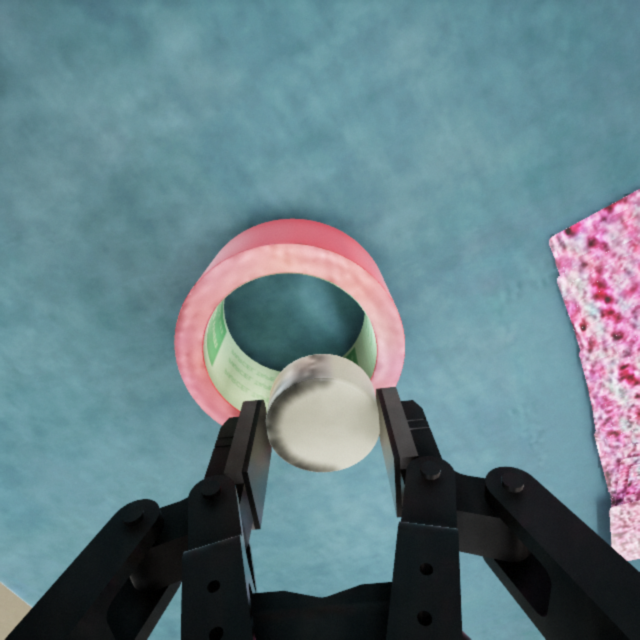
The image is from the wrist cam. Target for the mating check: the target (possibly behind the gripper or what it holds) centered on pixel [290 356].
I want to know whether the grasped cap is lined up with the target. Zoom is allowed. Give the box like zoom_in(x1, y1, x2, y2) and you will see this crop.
zoom_in(90, 120, 480, 510)
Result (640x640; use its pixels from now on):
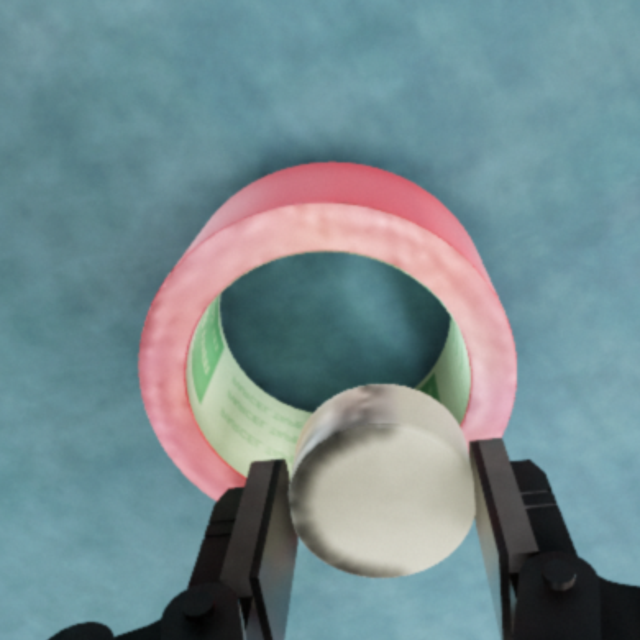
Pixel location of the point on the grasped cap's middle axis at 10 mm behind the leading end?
(382, 483)
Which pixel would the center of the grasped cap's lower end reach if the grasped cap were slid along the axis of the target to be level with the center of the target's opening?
(379, 405)
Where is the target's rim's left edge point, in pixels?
(184, 383)
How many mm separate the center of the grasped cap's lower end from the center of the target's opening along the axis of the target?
25 mm
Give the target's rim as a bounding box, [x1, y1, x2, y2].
[185, 250, 472, 503]
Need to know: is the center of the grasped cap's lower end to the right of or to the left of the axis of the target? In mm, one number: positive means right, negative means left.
+14
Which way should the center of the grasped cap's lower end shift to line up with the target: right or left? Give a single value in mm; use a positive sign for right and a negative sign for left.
-14
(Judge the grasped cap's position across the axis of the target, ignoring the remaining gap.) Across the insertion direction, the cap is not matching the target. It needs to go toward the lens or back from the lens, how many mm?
Toward the lens, 5 mm.
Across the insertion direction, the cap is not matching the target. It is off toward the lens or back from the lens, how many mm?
Back from the lens, 5 mm.
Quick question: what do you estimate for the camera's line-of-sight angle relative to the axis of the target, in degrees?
29
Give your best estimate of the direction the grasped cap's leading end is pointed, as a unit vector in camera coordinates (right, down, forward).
[-0.01, -0.39, 0.92]
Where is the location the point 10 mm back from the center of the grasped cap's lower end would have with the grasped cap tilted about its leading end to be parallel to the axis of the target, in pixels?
(382, 484)
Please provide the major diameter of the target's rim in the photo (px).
288
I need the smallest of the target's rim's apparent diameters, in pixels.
251
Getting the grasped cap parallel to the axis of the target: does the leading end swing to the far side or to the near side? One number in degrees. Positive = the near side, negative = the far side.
+1
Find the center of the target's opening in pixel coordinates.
(328, 387)
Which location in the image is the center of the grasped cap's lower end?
(381, 458)
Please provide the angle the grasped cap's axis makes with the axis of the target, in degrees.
1
